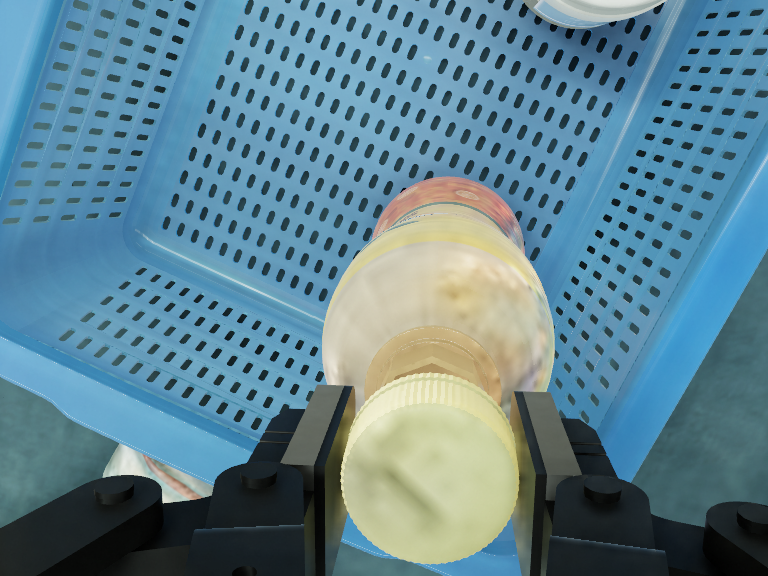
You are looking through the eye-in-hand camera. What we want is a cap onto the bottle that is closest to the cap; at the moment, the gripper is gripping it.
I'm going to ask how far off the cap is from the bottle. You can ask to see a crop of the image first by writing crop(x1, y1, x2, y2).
crop(300, 236, 640, 576)
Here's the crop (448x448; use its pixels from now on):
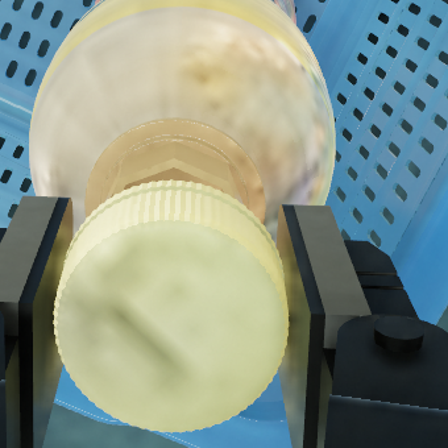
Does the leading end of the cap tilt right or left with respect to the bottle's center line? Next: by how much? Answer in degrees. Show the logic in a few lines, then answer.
Leading end at (172, 285)
10 mm back along its center line: (171, 316)
If it were straight, that would be at (170, 317)
The difference has a component of 0.9 px right
At about 7.82 px/mm, that's 0.9 / 7.82 = 0.1 mm
Its tail end leans asin(0.1 / 10) = 1° that way, so its leading end points left
=> 1° left
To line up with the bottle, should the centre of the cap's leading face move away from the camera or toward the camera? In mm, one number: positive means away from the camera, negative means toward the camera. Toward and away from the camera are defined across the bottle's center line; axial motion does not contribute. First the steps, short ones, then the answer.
Leading end at (172, 285), bottle at (172, 231)
Gap along the axis ≈ 30.3 mm
Pushed straight on, it lands at (176, 209)
Its miss has a component of 22.2 px toward the camera
Scale that way ≈ 5.74 px/mm
Offset = 22.2 / 5.74 = 3.9 mm
=> +3.9
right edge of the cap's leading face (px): (284, 292)
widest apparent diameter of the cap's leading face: 222 px
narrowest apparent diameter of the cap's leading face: 207 px
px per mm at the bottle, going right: 6.1
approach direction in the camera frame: [0.08, -0.22, 0.97]
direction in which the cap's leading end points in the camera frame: [0.07, -0.20, 0.98]
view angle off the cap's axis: 23°
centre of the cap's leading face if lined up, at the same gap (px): (167, 311)
